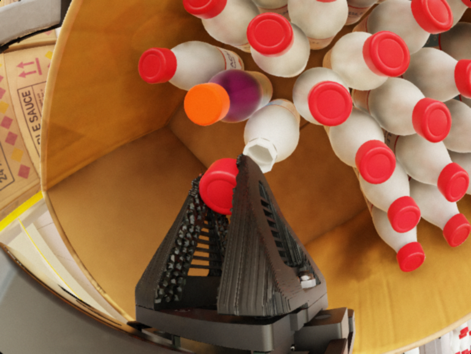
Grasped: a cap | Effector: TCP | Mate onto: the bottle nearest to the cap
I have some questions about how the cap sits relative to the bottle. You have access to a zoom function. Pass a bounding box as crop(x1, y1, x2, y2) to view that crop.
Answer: crop(180, 110, 300, 230)
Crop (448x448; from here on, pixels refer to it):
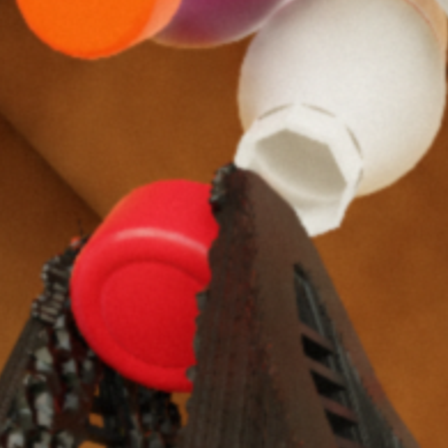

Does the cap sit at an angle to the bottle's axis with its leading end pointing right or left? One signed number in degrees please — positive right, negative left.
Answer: -2

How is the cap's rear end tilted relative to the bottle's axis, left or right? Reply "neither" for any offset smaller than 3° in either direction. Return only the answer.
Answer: neither

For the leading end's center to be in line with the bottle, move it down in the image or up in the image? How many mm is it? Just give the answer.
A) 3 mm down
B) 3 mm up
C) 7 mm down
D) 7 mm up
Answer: B

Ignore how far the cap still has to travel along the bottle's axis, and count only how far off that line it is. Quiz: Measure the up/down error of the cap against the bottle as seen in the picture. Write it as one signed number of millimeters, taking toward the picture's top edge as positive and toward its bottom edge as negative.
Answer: -3 mm

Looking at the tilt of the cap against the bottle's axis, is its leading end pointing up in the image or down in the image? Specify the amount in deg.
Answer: Up, 2°
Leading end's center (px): (188, 266)
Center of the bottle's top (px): (290, 183)
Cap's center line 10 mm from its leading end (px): (168, 301)
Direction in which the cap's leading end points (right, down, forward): [0.28, -0.49, 0.83]
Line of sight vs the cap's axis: 36°
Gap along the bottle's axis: 30 mm
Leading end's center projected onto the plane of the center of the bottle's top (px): (241, 191)
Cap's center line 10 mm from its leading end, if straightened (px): (166, 299)
